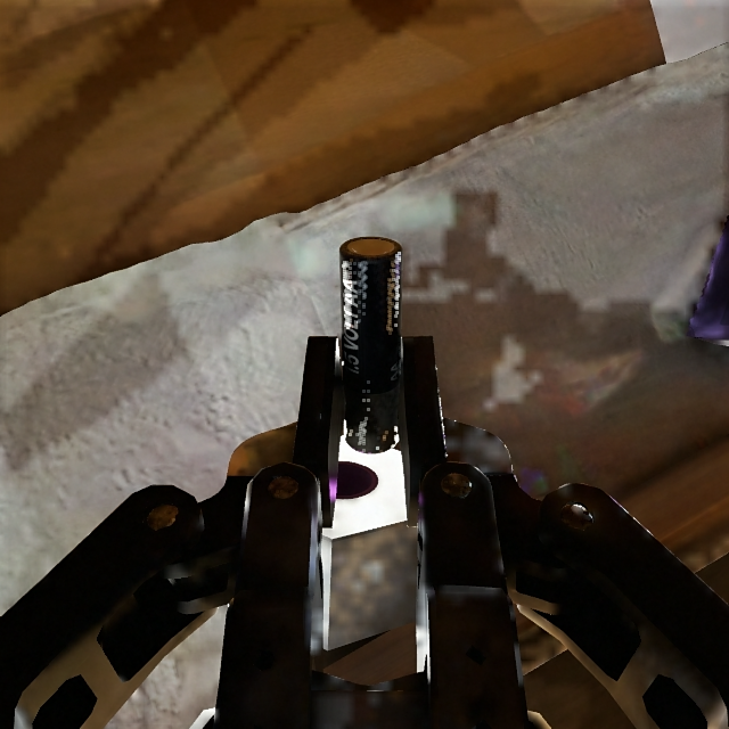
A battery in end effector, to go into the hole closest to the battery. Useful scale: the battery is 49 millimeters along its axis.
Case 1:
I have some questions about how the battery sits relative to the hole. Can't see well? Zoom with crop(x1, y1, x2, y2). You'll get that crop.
crop(150, 120, 530, 500)
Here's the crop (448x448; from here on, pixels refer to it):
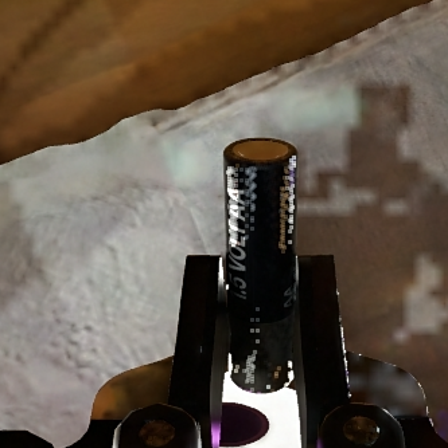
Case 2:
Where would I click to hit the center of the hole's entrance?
(226, 423)
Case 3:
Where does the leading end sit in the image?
(261, 379)
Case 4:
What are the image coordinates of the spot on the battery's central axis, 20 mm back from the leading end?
(264, 294)
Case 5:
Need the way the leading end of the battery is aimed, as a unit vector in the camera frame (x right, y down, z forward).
[-0.02, 0.87, 0.50]
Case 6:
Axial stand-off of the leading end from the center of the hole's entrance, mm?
11.7 mm
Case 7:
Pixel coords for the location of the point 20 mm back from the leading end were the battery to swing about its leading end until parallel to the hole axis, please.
(266, 286)
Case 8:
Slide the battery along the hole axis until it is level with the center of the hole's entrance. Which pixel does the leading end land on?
(258, 429)
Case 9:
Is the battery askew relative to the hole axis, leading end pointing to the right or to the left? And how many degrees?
1 degree right
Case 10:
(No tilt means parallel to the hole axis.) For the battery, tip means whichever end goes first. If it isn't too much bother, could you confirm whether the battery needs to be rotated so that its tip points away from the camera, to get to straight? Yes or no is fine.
No
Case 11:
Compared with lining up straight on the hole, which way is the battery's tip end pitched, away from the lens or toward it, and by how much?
Away from the lens, 11°
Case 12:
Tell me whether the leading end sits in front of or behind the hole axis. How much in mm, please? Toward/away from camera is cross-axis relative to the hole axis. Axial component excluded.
1.8 mm in front
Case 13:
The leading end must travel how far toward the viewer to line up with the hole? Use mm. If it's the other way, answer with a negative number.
-1.8
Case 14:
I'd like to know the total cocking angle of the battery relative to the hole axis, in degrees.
11
